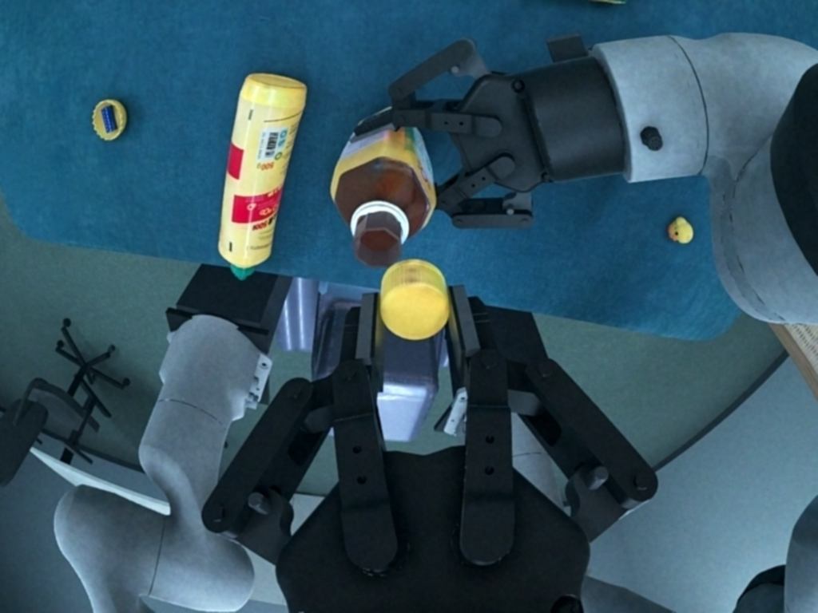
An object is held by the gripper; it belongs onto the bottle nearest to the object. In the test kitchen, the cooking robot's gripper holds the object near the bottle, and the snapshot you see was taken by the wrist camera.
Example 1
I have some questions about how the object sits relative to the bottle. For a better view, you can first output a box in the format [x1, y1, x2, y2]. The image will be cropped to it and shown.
[280, 160, 480, 360]
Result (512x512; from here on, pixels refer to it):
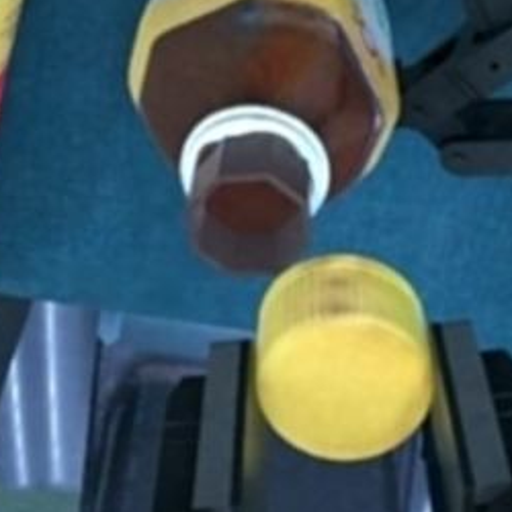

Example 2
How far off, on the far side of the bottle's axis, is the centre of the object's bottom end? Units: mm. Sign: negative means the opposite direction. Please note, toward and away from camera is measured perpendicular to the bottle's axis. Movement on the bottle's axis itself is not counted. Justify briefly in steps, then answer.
Leading end at (339, 328), bottle at (249, 227)
Gap along the axis ≈ 18.5 mm
Pushed straight on, it lands at (336, 267)
Its miss has a component of 38.9 px away from the camera
Scale that way ≈ 4.36 px/mm
Offset = 38.9 / 4.36 = 8.9 mm
Final answer: 8.9

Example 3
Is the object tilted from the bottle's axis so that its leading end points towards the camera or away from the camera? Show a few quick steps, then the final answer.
If it were straight, the object would be seen about 40° from end-on
It's seen about 33° from end-on
Its back end leans 40 - 33 = 7° towards the camera, so its leading end points away from the camera
Final answer: Away

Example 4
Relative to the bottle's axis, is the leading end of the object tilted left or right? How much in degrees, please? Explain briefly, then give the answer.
Leading end at (339, 328)
10 mm back along its center line: (340, 361)
If it were straight, that would be at (341, 366)
The difference has a component of 0.7 px left
At about 5.99 px/mm, that's 0.7 / 5.99 = 0.1 mm
Its back end leans asin(0.1 / 10) = 1° that way, so its leading end points right
Final answer: Right, 1°

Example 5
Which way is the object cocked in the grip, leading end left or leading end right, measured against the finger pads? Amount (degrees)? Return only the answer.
Right, 1°
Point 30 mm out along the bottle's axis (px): (240, 330)
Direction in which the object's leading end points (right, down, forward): [-0.02, -0.59, 0.81]
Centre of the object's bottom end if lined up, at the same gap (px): (244, 286)
